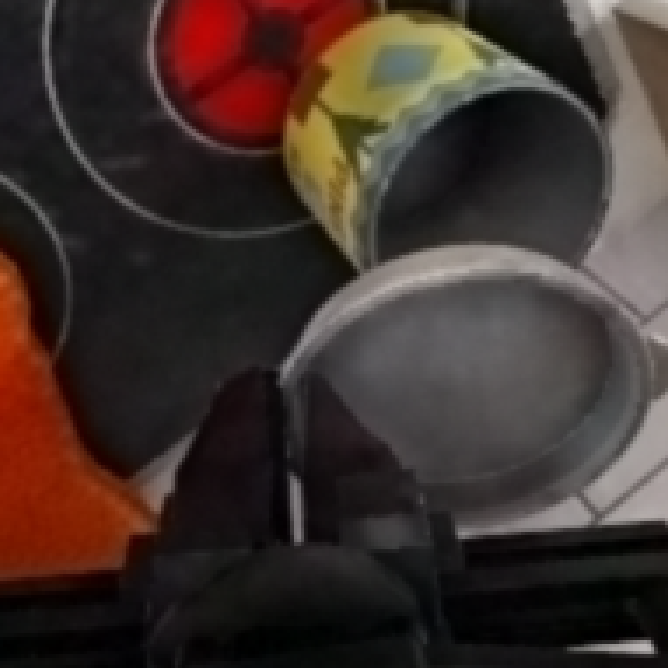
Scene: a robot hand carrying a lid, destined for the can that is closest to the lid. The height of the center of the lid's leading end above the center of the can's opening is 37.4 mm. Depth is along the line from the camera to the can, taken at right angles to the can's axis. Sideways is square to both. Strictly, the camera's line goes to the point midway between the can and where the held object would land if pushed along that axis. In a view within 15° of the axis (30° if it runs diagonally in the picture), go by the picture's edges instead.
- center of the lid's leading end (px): x=454, y=369
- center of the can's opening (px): x=495, y=213
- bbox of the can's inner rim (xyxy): [375, 88, 604, 327]
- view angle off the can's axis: 44 deg
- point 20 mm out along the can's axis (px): x=548, y=258
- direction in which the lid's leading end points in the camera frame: [-0.08, -0.51, 0.86]
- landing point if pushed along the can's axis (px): x=367, y=263
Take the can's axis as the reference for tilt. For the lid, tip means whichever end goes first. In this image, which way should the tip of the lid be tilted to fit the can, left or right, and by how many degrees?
Left, 20 degrees
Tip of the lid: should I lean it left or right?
Left.
